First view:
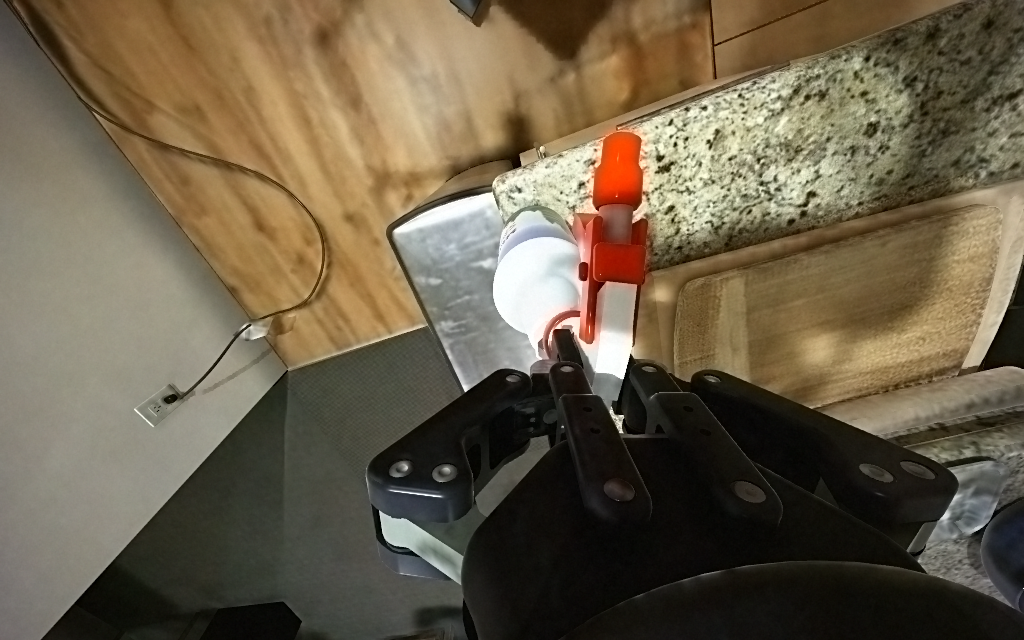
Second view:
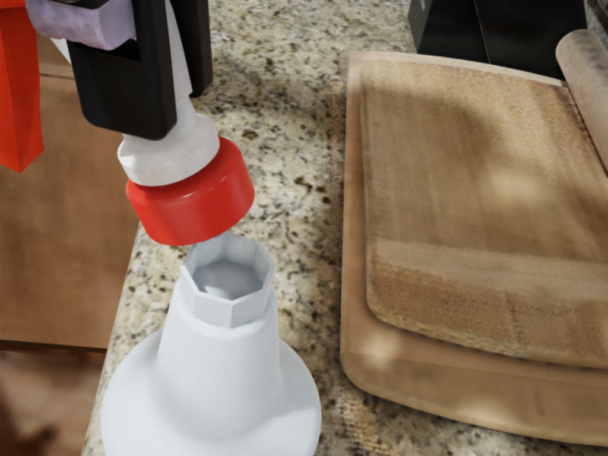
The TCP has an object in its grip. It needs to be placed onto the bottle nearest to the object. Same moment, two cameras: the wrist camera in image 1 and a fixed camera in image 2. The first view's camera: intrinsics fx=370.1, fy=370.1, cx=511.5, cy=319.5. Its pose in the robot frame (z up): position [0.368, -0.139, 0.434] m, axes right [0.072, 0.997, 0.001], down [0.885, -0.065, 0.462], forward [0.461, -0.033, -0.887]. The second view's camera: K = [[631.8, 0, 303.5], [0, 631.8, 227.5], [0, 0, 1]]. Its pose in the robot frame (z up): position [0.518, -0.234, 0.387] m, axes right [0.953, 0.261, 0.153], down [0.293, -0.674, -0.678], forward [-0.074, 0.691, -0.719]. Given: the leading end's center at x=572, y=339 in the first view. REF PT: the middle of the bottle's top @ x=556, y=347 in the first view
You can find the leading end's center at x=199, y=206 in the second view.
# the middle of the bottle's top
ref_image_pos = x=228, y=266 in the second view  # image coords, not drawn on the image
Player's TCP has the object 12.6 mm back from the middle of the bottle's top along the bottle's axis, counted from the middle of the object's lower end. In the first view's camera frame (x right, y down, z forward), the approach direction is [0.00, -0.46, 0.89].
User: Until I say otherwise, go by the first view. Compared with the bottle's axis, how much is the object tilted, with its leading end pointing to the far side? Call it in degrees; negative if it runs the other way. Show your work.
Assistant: Leading end at x=572, y=339
50 mm back along its center line: x=590, y=353
If it were straight, that would be at x=588, y=398
The difference has a component of 37.1 px to the near side
At about 1.88 px/mm, that's 37.1 / 1.88 = 19.7 mm
Its rear end leans asin(19.7 / 50) = 23° that way, so its leading end points to the far side
So: 23
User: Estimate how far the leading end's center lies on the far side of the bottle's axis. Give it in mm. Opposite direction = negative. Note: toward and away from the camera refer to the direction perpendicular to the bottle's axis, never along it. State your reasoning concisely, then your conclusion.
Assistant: The first view: leading end at x=572, y=339, bottle at x=556, y=347
The second view: leading end at x=199, y=206, bottle at x=228, y=266
Let g be the gap along the axis, d the offset away from the first view's camera, and s the offset to the right in the first view
s ≈ 9.6 mm
In the first view it looks -2.6 mm out along the axis: 0.54 g + 0.84 d - 0.03 s = -2.6
In the second view it looks 16.0 mm out along the axis: 0.64 g - 0.06 d + 0.77 s = 16.0
Solving: g = 12.4 mm, d = -10.8 mm
So: -10.8
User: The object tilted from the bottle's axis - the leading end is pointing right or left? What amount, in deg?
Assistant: 6° left
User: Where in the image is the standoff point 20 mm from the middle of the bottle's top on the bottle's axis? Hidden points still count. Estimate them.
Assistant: x=560, y=366
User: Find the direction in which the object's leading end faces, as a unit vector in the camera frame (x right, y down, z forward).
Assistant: [0.01, -0.06, 1.00]
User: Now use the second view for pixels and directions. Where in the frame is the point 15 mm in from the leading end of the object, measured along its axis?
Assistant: x=180, y=164
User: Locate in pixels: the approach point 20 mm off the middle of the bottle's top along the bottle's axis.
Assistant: x=233, y=218
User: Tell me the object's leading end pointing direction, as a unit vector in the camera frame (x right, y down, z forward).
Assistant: [0.24, 0.75, 0.61]
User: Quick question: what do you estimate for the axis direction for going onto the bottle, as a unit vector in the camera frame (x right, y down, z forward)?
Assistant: [-0.15, 0.68, 0.72]
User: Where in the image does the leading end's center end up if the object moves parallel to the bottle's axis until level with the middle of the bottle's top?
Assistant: x=198, y=236
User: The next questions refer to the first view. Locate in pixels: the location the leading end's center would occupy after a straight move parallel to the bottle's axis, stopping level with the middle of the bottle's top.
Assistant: x=569, y=328
